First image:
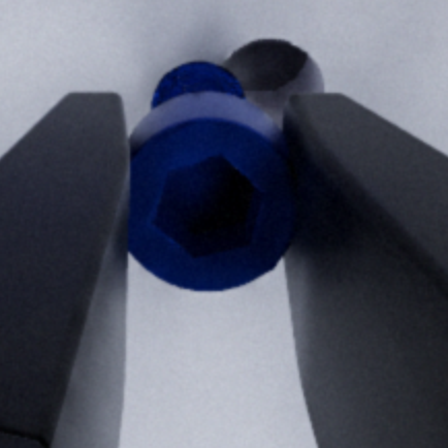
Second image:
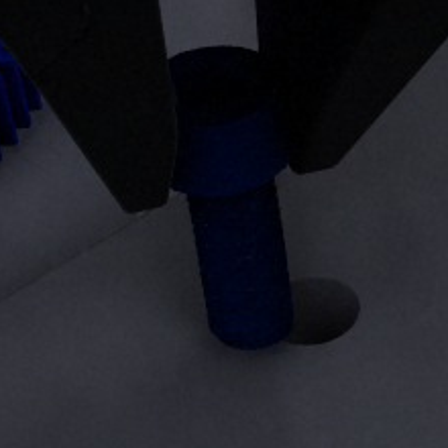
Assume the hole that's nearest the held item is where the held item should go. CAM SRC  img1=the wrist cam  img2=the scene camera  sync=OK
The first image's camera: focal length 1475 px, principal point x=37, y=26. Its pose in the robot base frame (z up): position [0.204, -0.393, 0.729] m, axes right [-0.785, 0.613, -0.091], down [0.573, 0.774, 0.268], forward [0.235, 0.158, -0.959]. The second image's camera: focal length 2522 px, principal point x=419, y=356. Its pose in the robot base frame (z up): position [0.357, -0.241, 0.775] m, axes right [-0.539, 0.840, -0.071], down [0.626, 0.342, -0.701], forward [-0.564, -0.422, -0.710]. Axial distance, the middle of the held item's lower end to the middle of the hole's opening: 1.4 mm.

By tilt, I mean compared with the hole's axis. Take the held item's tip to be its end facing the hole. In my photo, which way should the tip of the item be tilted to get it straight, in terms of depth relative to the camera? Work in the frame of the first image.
Toward the camera
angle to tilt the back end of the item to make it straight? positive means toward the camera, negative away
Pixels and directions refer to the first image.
-4°
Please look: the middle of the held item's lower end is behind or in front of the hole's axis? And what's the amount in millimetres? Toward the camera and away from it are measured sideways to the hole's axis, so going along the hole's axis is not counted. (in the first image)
behind, 0.1 mm
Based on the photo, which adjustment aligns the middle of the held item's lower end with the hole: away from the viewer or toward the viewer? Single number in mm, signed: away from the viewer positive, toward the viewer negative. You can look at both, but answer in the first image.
-0.1
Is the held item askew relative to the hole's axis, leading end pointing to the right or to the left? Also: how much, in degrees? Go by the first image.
left, 1 degree
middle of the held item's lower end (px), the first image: x=198, y=105
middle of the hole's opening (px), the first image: x=269, y=90
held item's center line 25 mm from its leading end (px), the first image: x=208, y=195
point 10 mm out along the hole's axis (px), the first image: x=276, y=129
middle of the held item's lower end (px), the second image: x=252, y=323
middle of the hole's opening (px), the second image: x=311, y=309
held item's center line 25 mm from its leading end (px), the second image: x=217, y=112
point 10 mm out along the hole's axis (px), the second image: x=300, y=233
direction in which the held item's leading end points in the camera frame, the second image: [0.08, 0.75, 0.66]
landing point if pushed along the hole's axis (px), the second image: x=253, y=333
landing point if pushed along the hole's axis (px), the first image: x=198, y=100
